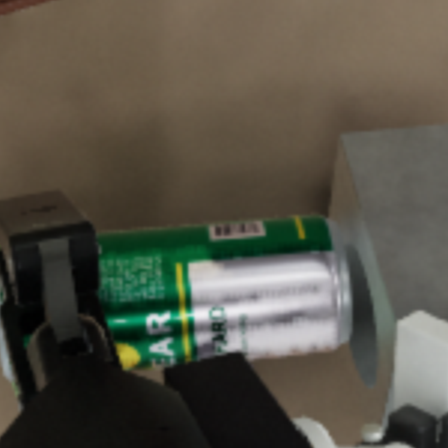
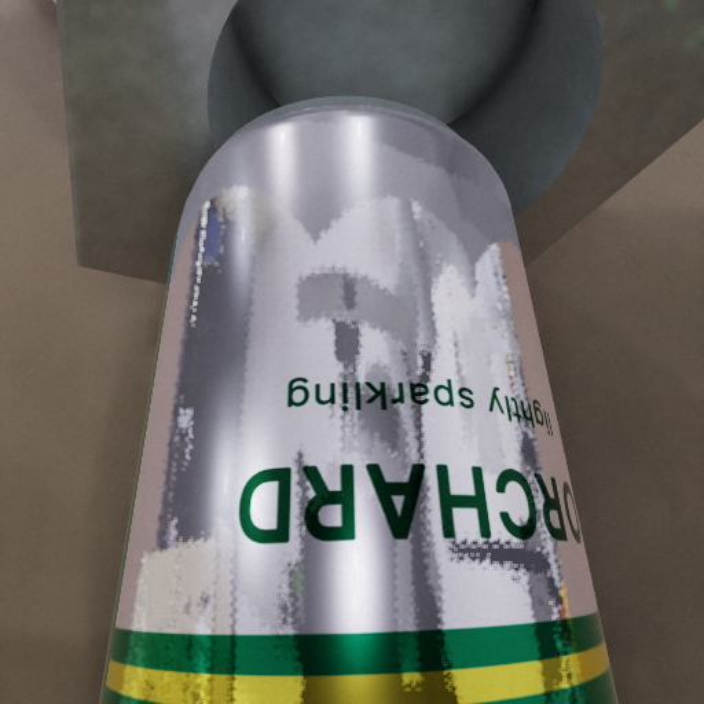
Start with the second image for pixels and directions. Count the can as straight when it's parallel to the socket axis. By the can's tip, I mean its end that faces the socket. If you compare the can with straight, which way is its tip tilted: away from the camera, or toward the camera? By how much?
Toward the camera, 3 degrees

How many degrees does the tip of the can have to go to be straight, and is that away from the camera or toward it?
3°, away from the camera

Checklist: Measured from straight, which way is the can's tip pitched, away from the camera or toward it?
The tip is pitched 3° toward the camera.

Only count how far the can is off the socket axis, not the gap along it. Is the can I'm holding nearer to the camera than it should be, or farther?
It's farther than it should be.

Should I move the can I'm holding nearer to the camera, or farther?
I should move it nearer.

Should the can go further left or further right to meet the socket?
right

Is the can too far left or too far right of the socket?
left

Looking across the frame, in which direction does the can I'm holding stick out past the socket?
To the left.
